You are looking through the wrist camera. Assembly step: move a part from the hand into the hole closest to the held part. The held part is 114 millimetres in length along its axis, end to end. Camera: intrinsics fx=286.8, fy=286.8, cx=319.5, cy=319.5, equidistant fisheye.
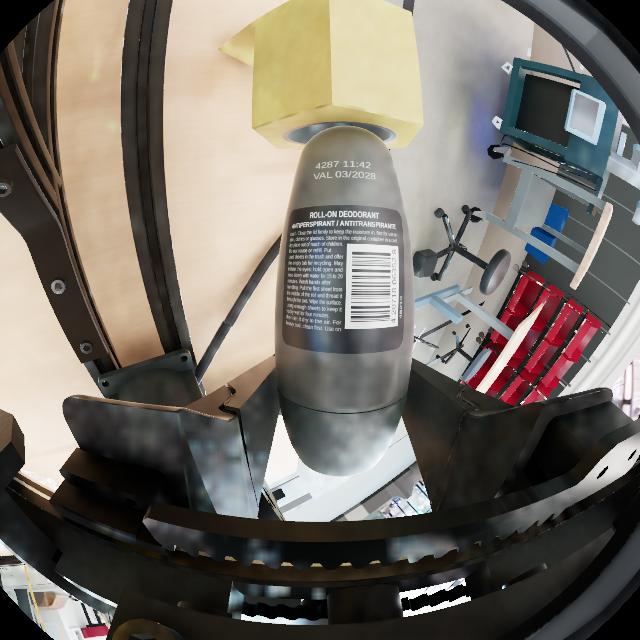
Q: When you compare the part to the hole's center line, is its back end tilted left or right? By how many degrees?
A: 0°
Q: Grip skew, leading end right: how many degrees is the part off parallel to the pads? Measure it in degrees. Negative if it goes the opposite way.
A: 0
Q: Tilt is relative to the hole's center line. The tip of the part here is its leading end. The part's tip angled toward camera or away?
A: away
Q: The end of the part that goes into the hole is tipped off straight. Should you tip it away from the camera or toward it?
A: toward
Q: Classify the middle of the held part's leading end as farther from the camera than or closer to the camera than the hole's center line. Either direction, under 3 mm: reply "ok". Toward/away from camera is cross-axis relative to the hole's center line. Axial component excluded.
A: Closer
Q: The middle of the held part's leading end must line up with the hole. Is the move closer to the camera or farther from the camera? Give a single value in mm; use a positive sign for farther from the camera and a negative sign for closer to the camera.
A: 10
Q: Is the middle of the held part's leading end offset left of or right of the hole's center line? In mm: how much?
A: Right, 2 mm
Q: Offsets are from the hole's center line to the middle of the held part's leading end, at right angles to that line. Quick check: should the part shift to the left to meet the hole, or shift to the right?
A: It should shift to the left.
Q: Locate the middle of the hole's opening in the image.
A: (338, 135)
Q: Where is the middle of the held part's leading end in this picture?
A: (345, 129)
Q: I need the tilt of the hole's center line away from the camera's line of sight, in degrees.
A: 74°
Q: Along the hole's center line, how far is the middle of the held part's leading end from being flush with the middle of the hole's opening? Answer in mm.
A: 1 mm
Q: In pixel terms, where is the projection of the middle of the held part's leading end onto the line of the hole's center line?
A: (339, 137)
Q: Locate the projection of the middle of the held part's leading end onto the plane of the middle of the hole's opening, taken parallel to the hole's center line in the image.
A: (345, 127)
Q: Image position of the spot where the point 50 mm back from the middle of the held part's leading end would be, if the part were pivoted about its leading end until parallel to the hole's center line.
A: (345, 276)
